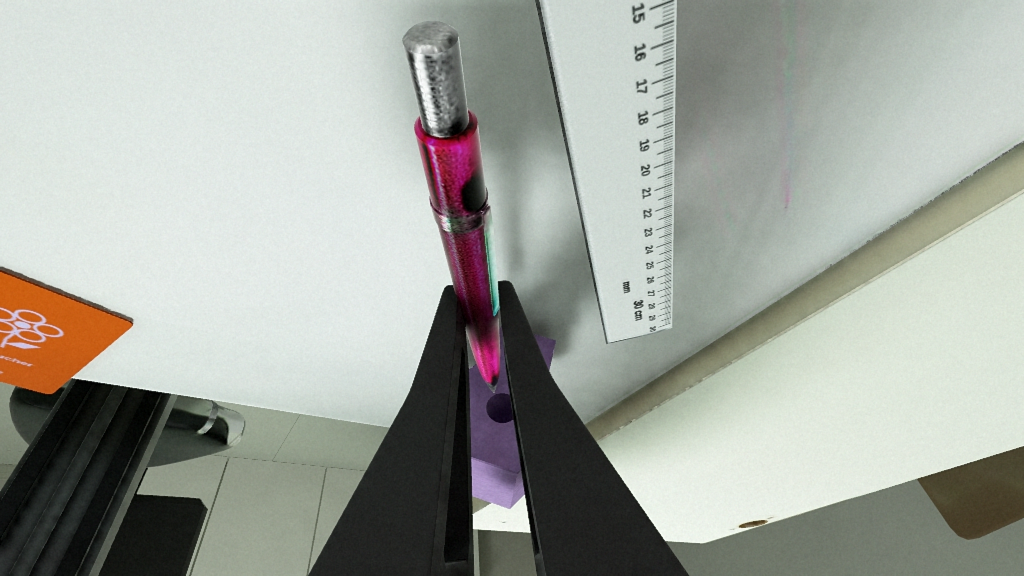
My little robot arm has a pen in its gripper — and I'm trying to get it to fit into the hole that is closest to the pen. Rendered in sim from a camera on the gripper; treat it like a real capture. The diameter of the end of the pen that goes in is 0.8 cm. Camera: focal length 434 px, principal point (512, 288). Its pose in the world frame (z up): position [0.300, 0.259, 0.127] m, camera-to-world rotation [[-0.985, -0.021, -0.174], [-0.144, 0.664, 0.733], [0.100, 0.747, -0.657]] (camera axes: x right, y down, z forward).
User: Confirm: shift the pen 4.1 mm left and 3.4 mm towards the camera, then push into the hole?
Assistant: Not yet. That move goes the wrong way. Tilt the pen's tail end 4 degrees right and 12 degrees away from the camera, pivoting on its leading end. Shift the pen 4.1 mm right and 3.4 mm towards the camera. Then push it straight in.
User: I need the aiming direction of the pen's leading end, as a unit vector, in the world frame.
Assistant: [-0.18, 0.97, -0.19]
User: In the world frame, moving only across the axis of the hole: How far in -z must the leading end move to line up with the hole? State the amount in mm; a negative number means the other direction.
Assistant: -4.0
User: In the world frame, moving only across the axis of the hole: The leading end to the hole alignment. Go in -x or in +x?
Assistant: -x
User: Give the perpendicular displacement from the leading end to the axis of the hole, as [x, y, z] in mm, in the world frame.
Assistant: [-3.5, -0.3, 4.0]
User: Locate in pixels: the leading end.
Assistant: (493, 391)
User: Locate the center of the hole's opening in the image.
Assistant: (502, 407)
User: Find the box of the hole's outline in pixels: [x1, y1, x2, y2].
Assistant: [486, 393, 518, 423]
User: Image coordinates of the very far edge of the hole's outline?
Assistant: (503, 393)
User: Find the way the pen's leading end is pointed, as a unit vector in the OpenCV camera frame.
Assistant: [0.02, 0.50, 0.86]
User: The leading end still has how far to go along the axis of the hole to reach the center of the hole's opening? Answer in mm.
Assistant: 7.1 mm
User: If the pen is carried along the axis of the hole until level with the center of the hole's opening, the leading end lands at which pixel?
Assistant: (493, 399)
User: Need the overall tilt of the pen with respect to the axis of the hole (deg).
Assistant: 12
